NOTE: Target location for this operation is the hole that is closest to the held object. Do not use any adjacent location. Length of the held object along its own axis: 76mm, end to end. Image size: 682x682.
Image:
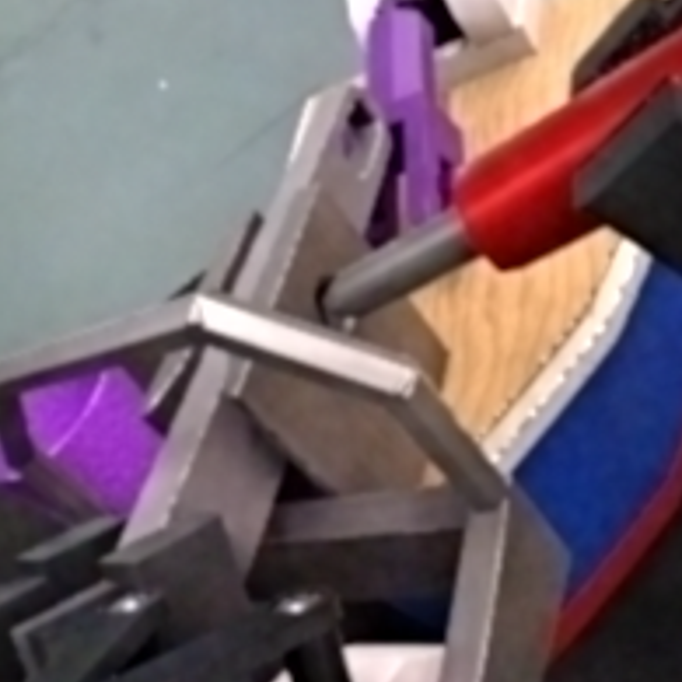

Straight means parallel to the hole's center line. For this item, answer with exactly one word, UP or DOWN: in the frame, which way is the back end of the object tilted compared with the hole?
UP
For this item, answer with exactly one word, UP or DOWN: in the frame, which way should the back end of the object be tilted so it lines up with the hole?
DOWN
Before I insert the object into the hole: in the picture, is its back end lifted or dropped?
Lifted
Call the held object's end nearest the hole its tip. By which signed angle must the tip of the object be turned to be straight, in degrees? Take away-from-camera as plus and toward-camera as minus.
-7°
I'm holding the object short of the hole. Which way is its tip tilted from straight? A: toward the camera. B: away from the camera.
B
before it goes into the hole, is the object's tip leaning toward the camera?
no
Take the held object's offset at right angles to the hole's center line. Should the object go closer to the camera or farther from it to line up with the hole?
Farther
